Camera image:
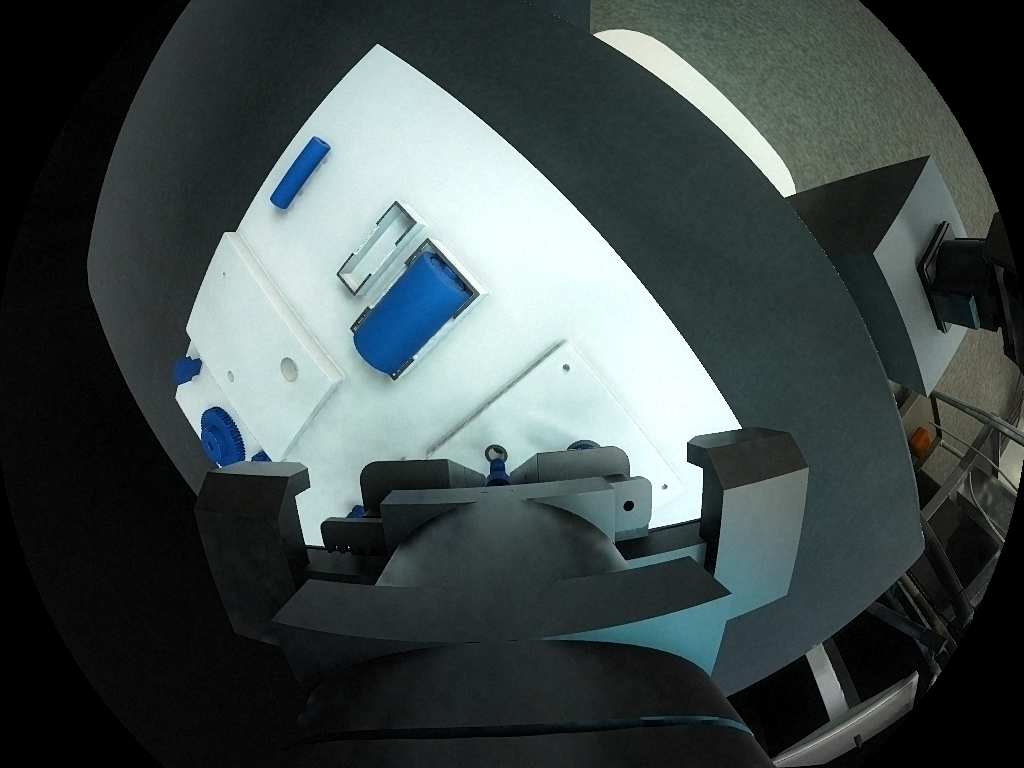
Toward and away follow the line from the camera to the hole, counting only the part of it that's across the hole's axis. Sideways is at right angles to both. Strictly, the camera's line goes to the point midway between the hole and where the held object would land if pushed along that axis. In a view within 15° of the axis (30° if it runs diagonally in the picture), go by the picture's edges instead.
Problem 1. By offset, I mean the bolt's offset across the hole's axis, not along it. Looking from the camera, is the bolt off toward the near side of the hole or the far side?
Far side
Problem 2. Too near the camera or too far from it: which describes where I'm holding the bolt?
Too far from it.
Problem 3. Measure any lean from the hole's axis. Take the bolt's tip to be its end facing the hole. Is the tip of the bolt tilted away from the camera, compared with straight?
Yes
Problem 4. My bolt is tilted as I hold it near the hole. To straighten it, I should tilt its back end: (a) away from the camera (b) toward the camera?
a
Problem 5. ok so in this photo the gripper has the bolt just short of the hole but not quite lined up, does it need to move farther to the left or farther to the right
farther to the left
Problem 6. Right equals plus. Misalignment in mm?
2.9 mm
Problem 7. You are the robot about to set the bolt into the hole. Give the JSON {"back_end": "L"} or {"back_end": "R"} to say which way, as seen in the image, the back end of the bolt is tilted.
{"back_end": "R"}
